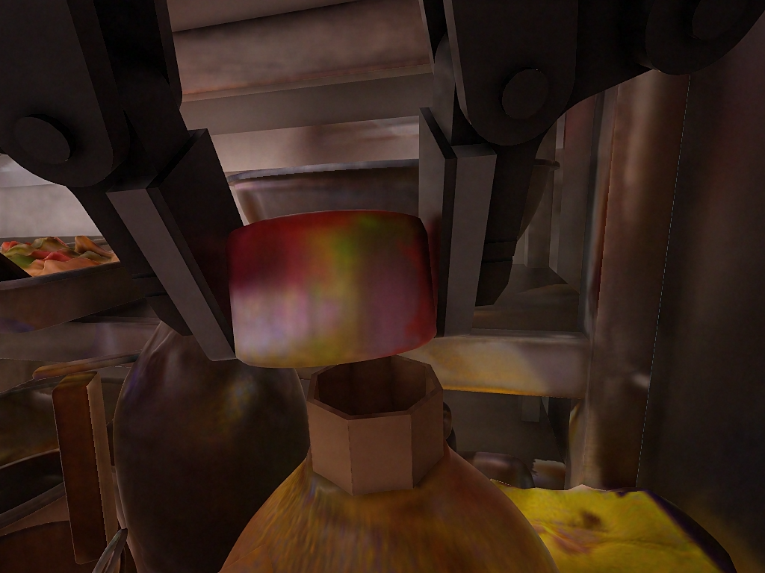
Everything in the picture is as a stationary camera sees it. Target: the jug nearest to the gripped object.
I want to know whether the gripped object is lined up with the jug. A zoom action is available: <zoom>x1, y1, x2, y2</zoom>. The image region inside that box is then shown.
<zoom>40, 123, 490, 573</zoom>
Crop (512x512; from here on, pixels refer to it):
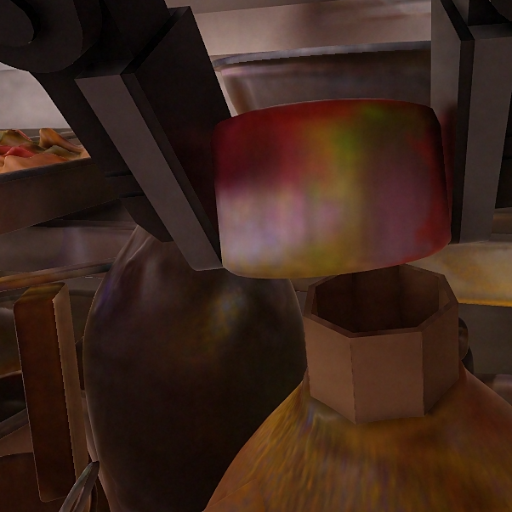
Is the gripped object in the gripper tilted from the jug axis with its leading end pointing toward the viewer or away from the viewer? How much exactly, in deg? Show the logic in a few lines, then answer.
If it were straight, the gripped object would be seen about 68° from end-on
It's seen about 81° from end-on
Its back end leans 81 - 68 = 13° away from the viewer, so its leading end points toward the viewer
Final answer: 13° toward
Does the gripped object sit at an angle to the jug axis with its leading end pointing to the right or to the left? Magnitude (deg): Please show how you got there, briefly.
Leading end at [341, 254]
20 mm back along its center line: [330, 131]
If it were straight, that would be at [331, 130]
The difference has a component of 2.8 px to the left
At about 6.45 px/mm, that's 2.8 / 6.45 = 0.4 mm
Its back end leans asin(0.4 / 20) = 1° that way, so its leading end points to the right
Final answer: 1° right
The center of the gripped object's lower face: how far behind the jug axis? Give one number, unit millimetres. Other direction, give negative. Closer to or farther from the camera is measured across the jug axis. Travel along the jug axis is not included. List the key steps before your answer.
Leading end at [341, 254], jug at [379, 293]
Gap along the axis ≈ 12.9 mm
Pushed straight on, it lands at [346, 325]
Its miss has a component of 28.8 px toward the viewer
Scale that way ≈ 2.79 px/mm
Offset = 28.8 / 2.79 = 10.3 mm
Final answer: -10.3
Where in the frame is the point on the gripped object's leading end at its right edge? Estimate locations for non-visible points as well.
[449, 243]
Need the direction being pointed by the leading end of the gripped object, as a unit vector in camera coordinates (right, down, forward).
[0.09, 1.00, 0.01]
